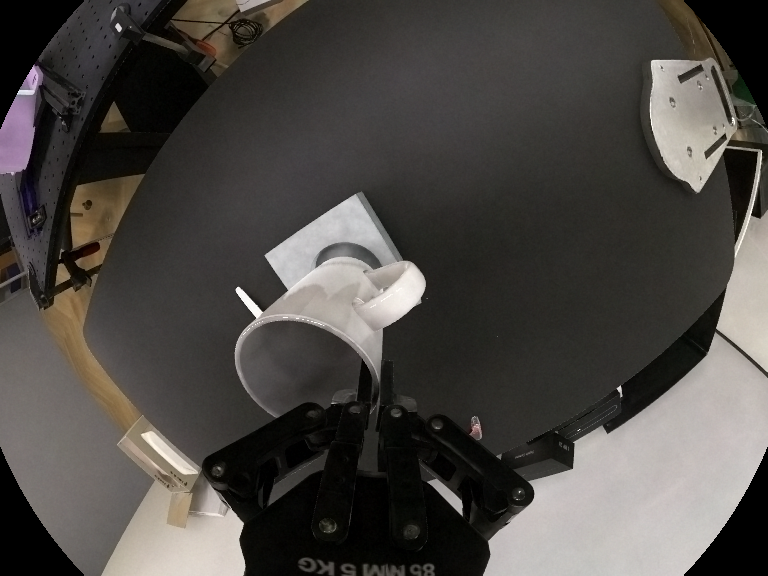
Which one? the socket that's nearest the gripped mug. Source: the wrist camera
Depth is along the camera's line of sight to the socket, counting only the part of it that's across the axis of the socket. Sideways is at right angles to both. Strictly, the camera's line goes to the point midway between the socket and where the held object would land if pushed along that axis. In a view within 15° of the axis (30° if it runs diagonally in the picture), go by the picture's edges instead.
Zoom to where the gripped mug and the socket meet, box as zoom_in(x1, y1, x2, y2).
zoom_in(230, 200, 450, 420)
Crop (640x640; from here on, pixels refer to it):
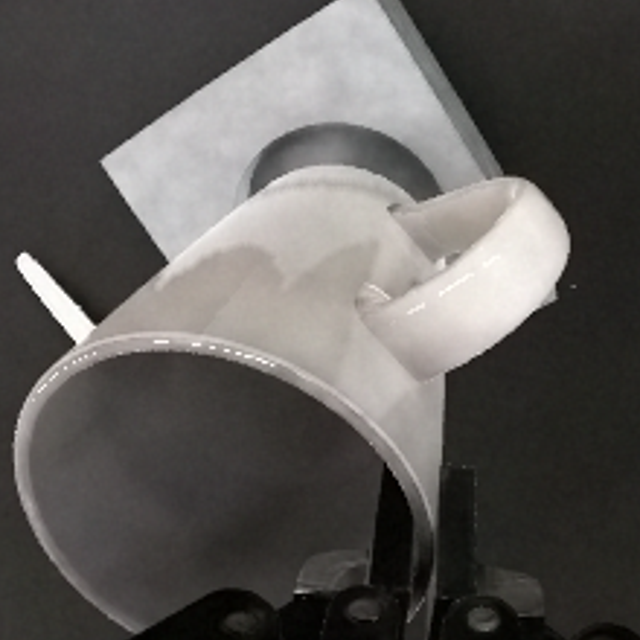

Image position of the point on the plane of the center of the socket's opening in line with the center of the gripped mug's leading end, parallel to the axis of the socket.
(343, 256)

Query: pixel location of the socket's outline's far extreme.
(296, 320)

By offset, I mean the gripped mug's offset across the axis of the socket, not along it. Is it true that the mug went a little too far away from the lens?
Yes

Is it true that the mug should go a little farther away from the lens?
No

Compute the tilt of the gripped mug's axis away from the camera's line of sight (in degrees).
26°

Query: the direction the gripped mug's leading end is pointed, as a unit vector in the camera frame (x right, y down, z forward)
[0.08, -0.38, 0.92]

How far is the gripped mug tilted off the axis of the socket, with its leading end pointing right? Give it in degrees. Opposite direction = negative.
1

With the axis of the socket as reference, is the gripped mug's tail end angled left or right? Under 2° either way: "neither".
neither

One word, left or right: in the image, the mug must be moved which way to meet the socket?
left

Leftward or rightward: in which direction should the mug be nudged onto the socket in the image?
Leftward

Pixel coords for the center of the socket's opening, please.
(339, 232)

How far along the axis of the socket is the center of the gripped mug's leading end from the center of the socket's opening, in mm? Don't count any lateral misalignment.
8 mm

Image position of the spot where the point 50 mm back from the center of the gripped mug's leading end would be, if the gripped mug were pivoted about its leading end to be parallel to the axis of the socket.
(304, 340)
